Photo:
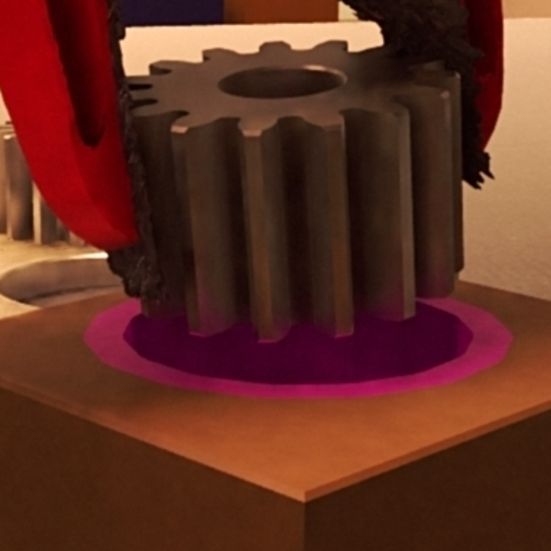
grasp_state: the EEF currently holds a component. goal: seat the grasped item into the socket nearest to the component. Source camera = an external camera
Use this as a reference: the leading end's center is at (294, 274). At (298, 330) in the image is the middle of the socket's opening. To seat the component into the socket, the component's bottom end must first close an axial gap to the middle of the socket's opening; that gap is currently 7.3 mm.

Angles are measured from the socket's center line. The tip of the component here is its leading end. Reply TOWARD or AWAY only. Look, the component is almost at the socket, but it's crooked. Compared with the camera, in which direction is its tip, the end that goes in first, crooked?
AWAY
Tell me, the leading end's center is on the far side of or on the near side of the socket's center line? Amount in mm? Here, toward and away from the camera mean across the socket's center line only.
far side, 0.2 mm
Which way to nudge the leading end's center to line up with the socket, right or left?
right
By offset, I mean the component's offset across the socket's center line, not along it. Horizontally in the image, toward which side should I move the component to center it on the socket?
The right.
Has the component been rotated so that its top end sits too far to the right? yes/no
no
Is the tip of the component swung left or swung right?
It's swung right.
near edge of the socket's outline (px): (298, 385)
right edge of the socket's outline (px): (473, 332)
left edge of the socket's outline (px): (123, 328)
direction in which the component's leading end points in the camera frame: [0.05, 0.93, 0.37]
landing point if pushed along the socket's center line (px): (293, 330)
